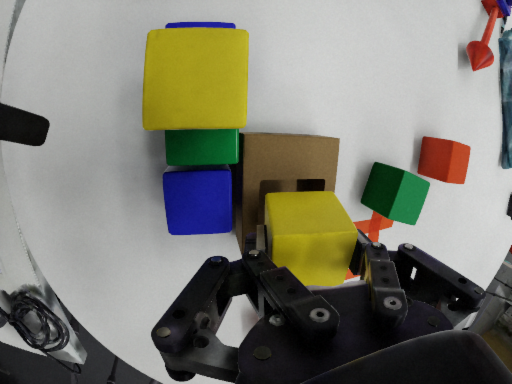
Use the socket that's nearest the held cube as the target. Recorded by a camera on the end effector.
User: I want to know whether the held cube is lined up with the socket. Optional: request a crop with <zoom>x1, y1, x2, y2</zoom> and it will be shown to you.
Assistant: <zoom>240, 160, 380, 300</zoom>
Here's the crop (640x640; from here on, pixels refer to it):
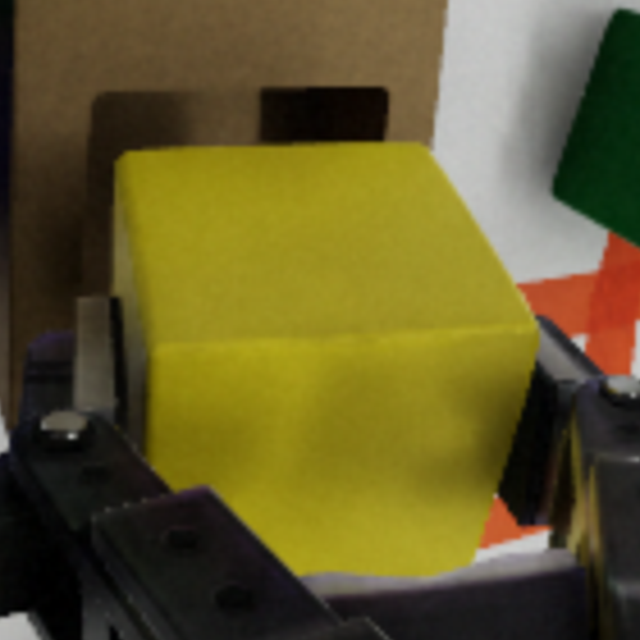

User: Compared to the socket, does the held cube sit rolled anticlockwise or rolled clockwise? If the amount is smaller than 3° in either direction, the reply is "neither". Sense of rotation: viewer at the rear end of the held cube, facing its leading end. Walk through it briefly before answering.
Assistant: Across its leading end, its midline runs from (112, 277) to (407, 267)
Matched to the socket, that would run from (112, 268) to (405, 276)
So it's rolled about 4° anticlockwise
Answer: Anticlockwise

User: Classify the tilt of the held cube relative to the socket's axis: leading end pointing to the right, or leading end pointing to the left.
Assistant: Right

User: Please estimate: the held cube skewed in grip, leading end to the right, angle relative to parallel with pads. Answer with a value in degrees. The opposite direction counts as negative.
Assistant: 0

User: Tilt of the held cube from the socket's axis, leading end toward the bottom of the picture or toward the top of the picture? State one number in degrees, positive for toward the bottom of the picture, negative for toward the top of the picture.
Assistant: -12

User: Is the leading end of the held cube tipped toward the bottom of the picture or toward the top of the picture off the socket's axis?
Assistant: Up

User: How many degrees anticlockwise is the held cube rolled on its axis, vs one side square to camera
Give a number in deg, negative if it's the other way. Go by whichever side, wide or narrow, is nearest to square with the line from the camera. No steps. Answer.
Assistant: -17

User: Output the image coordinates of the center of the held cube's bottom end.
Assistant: (263, 273)

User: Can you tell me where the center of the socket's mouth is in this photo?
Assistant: (236, 238)

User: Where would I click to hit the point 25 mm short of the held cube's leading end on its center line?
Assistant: (289, 370)

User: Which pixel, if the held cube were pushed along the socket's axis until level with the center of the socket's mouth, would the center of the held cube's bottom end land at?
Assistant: (234, 242)
